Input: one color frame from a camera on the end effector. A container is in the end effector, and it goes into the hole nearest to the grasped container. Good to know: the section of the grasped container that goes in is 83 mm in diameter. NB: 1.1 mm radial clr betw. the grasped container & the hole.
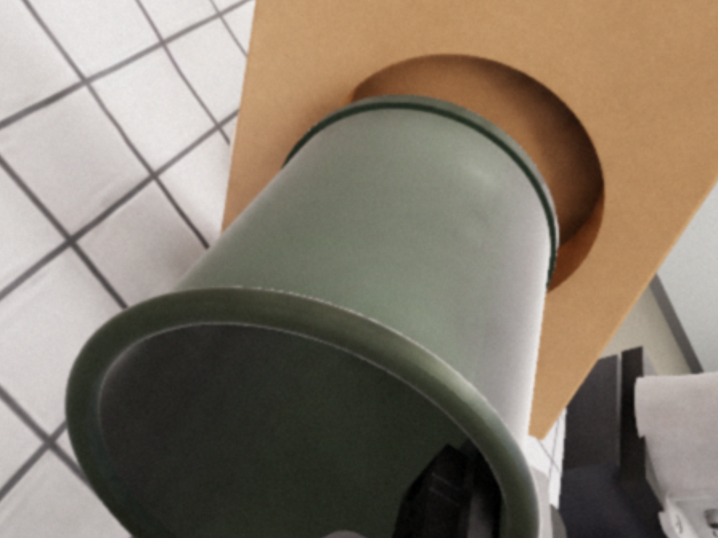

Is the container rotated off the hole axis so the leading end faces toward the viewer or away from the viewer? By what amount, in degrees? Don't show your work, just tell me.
away, 1°
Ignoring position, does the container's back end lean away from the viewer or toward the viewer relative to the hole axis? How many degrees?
toward, 1°
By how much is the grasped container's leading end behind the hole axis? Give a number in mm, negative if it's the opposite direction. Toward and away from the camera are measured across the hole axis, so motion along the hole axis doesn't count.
10.1
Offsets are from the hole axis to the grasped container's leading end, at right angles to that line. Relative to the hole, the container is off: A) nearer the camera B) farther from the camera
B
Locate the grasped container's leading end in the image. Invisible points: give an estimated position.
x=414, y=231
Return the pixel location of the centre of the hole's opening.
x=455, y=197
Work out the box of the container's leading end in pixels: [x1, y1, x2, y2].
[280, 93, 558, 341]
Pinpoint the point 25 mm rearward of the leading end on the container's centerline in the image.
x=392, y=279
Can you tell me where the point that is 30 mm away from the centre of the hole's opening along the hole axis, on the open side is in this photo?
x=433, y=253
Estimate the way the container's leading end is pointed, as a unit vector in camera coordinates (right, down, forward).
[0.22, -0.55, 0.81]
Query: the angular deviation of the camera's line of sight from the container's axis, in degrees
34°
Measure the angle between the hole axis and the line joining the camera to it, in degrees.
31°
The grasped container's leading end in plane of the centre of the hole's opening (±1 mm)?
no
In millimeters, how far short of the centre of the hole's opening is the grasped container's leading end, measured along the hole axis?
9.9 mm
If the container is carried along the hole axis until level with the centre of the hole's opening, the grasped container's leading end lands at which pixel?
x=422, y=214
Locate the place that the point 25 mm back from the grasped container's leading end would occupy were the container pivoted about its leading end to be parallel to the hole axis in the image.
x=391, y=280
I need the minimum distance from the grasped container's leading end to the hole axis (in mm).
12.4 mm
